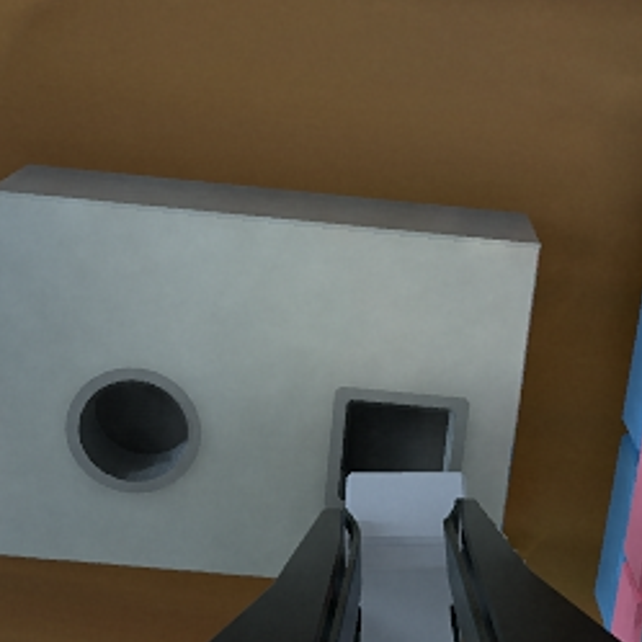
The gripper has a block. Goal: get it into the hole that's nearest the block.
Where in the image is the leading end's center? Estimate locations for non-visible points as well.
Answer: [405, 516]
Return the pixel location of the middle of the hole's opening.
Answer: [396, 454]
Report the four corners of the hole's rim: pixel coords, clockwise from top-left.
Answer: [347, 399], [456, 409], [444, 509], [337, 499]
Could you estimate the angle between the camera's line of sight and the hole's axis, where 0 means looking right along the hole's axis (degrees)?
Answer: 25.0
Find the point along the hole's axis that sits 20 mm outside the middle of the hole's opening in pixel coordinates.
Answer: [396, 502]
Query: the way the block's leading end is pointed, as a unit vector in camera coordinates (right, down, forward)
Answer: [-0.03, -0.46, 0.89]
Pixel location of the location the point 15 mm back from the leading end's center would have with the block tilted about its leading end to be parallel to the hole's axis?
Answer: [406, 562]
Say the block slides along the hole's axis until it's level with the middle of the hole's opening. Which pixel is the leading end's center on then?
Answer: [404, 446]
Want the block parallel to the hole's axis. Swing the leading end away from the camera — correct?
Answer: Yes
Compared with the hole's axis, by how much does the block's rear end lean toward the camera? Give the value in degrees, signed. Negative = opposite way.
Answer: -14.7
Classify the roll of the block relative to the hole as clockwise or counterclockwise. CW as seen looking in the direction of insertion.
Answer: Counterclockwise
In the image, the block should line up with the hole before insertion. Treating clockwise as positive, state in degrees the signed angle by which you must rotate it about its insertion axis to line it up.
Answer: +5.5°
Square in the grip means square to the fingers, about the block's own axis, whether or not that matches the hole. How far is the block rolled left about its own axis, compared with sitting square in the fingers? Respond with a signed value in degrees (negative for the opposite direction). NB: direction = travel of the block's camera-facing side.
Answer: -1.7
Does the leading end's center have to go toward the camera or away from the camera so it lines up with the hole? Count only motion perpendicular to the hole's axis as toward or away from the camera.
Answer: Away
